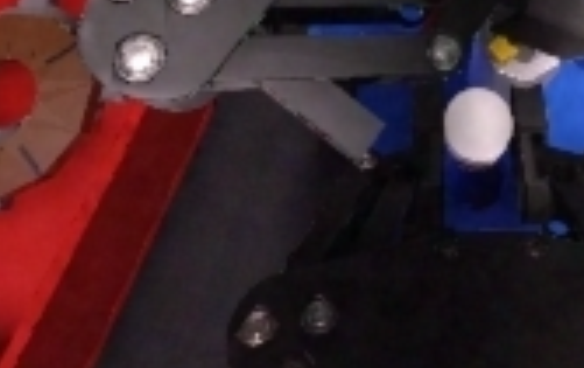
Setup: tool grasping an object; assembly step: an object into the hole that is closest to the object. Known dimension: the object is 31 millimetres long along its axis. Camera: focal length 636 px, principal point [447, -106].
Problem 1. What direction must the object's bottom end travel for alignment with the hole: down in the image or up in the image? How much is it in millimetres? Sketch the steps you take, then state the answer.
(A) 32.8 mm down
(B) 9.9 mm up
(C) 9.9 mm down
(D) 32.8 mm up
Leading end at [473, 138], hole at [477, 176]
Gap along the axis ≈ 12.7 mm
Pushed straight in, it lands at [471, 143]
Its miss has a component of 33.9 px up in the image
Scale that way ≈ 3.43 px/mm
Offset = 33.9 / 3.43 = 9.9 mm
Answer: C
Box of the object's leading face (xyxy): [444, 107, 503, 171]
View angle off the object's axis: 7°
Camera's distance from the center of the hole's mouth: 21.8 cm
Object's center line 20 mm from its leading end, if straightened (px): [477, 130]
